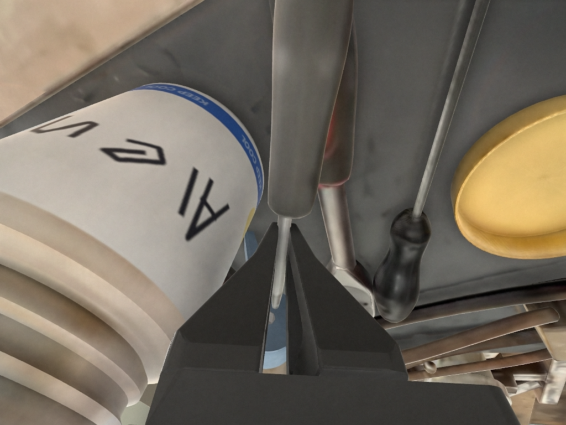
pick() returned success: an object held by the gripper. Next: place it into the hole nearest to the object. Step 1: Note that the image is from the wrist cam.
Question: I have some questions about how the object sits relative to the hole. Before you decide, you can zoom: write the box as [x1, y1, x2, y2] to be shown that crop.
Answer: [230, 240, 330, 340]
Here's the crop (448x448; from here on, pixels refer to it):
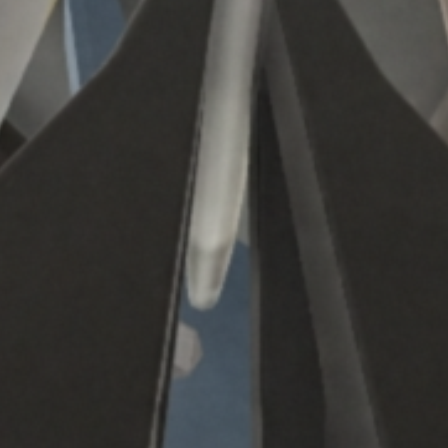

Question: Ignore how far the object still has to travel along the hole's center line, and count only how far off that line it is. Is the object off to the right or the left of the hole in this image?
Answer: The right

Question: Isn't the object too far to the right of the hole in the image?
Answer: Yes

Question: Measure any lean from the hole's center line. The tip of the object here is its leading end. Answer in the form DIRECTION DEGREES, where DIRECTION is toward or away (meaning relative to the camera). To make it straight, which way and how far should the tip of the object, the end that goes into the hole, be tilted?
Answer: away 8.2

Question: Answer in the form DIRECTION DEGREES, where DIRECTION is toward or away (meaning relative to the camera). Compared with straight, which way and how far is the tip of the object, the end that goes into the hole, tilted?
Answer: toward 8.2

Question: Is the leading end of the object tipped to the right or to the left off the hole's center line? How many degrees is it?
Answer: Left, 0.5°

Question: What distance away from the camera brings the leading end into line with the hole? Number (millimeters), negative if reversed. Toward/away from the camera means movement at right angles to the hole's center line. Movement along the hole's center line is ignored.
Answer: -1.7

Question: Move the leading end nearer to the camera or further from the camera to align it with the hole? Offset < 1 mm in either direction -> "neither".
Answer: Nearer

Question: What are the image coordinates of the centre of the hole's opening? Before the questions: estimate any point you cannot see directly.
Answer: (169, 348)

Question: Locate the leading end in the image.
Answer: (202, 300)

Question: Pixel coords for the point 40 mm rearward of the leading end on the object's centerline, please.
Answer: (231, 54)

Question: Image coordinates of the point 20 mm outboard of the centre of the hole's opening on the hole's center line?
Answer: (176, 260)

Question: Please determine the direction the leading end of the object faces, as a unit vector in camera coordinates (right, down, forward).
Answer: [-0.09, 0.86, 0.50]

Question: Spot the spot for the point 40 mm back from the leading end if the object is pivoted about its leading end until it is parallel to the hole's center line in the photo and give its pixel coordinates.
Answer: (225, 90)

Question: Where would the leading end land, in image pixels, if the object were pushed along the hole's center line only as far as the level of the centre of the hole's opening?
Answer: (198, 339)

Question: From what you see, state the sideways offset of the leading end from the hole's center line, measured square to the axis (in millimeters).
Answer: 4.0 mm
